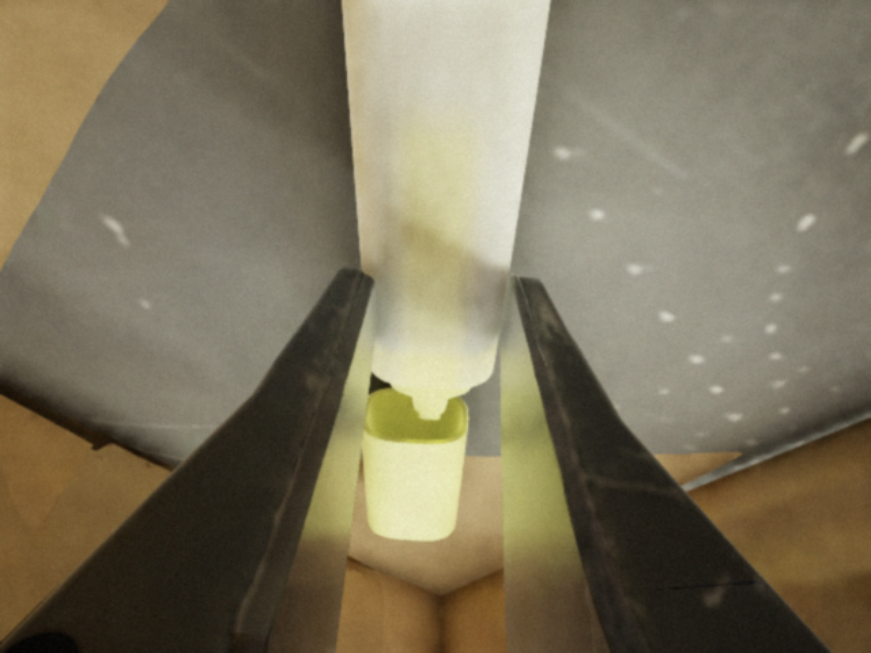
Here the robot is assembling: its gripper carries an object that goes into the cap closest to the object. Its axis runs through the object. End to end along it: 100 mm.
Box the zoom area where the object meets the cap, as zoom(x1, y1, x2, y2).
zoom(300, 260, 540, 500)
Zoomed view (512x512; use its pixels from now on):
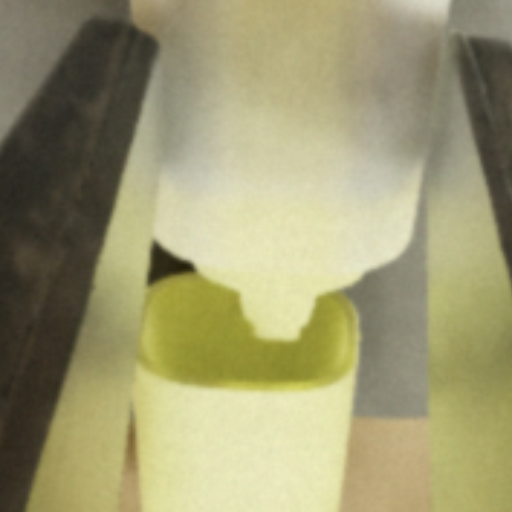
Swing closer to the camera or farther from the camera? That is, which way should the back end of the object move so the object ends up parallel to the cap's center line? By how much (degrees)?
farther, 8.1°
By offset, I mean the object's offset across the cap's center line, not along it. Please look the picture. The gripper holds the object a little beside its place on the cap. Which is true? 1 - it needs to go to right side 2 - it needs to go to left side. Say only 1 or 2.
2
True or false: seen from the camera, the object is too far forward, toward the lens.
True
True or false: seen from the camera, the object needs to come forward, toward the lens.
False
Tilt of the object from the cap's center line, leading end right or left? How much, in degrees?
right, 0.5°
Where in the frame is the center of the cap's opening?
[245, 329]
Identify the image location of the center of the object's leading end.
[276, 334]
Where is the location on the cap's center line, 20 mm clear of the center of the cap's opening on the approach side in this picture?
[249, 194]
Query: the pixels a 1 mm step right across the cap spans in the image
9.6
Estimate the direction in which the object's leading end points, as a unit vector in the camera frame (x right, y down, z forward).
[-0.03, 0.63, 0.78]
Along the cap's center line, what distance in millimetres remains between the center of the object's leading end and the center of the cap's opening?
2.3 mm
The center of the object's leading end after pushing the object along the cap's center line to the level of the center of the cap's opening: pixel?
[275, 349]
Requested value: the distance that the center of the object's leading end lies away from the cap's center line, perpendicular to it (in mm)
4.0 mm
